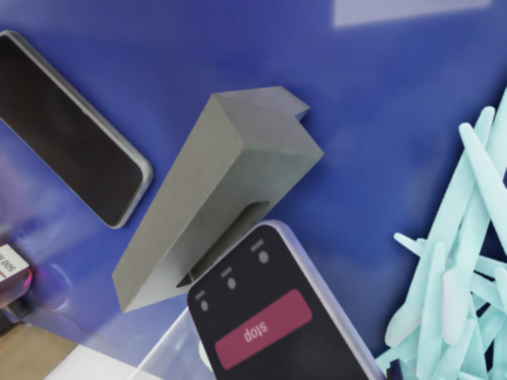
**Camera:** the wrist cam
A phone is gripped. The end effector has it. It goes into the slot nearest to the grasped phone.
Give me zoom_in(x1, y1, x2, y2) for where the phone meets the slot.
zoom_in(70, 80, 370, 380)
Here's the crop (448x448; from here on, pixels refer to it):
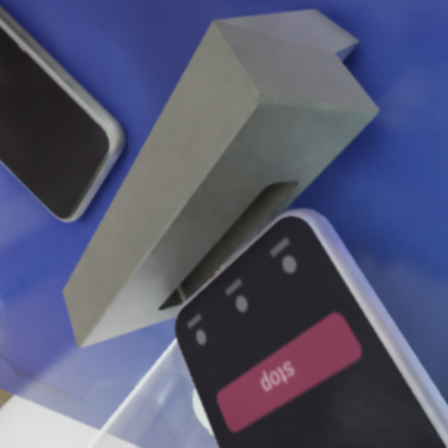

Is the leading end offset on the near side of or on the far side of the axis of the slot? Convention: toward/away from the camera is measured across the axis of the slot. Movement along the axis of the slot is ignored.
Far side

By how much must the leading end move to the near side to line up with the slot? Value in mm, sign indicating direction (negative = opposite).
3.3

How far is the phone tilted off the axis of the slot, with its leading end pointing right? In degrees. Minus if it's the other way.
-1

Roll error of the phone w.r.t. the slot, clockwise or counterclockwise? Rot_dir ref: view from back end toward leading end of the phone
Clockwise

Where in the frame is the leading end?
[232, 262]

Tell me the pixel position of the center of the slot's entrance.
[219, 254]

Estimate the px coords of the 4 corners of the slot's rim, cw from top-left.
[268, 183], [302, 180], [186, 302], [155, 312]

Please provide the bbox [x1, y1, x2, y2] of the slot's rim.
[155, 180, 302, 312]

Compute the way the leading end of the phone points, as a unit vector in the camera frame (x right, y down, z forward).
[-0.48, -0.77, 0.43]

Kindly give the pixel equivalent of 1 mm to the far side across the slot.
0.9

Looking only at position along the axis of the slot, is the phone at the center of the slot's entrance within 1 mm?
No

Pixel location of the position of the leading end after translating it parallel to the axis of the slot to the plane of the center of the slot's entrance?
[228, 253]

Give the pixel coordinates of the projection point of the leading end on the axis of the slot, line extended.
[223, 263]
